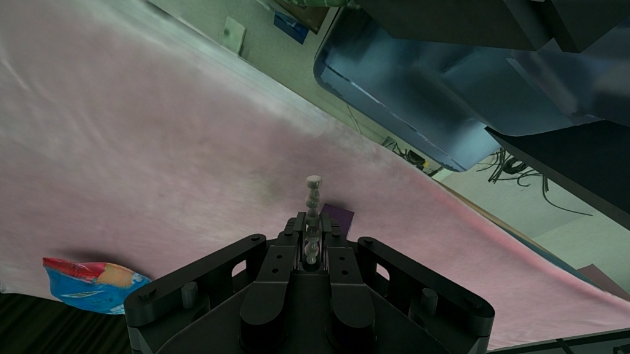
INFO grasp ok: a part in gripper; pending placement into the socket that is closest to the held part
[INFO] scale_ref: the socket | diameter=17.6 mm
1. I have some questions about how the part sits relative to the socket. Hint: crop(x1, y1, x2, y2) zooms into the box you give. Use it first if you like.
crop(260, 210, 360, 310)
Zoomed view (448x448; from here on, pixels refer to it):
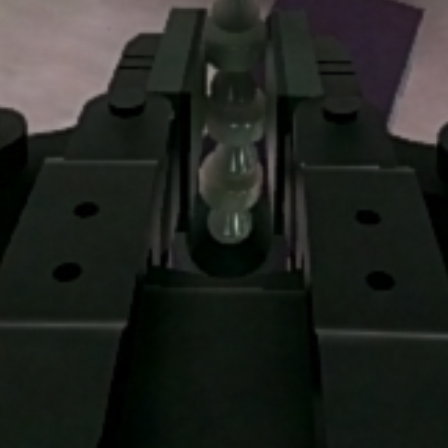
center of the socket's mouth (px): (228, 235)
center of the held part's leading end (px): (229, 229)
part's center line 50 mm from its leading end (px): (233, 21)
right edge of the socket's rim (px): (271, 236)
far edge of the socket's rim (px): (229, 195)
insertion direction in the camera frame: [-0.02, 0.79, 0.62]
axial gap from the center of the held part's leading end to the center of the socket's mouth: 3.2 mm
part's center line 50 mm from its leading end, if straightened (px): (232, 74)
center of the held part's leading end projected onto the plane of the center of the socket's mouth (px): (229, 237)
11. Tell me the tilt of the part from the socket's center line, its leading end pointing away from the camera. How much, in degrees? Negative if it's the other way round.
-14.4
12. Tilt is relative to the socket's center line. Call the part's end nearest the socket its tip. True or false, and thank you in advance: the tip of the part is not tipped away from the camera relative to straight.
True
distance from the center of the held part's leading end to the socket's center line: 0.3 mm
